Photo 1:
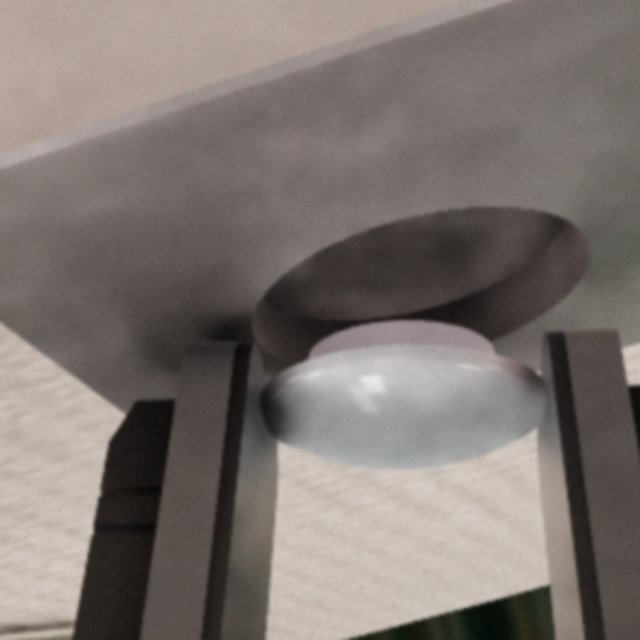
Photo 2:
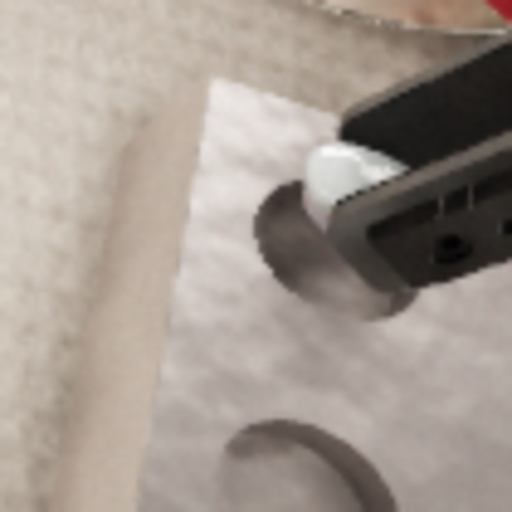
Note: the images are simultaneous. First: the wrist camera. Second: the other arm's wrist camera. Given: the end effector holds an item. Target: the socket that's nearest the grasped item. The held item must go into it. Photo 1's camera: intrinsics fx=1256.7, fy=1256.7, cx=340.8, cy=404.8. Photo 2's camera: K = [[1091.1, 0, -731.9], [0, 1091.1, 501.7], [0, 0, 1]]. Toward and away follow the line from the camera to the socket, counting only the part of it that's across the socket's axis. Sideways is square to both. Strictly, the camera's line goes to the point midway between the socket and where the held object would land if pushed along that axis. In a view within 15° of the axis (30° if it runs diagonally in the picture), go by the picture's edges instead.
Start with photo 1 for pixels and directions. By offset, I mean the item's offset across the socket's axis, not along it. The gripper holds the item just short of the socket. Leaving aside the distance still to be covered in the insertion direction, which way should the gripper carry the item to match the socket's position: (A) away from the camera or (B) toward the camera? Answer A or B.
B

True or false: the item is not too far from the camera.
False

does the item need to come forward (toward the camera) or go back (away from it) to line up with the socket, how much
forward, 3.2 mm

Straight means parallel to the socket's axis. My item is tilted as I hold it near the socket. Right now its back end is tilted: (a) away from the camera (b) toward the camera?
b

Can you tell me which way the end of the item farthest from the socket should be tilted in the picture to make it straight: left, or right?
Right

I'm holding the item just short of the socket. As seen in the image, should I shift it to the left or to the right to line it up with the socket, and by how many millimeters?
To the right, 3.5 mm

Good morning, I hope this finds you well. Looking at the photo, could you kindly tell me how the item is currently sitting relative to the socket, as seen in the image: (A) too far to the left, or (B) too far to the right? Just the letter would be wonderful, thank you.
A

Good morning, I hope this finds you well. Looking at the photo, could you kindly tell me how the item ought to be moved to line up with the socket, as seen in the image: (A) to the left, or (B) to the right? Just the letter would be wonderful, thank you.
B
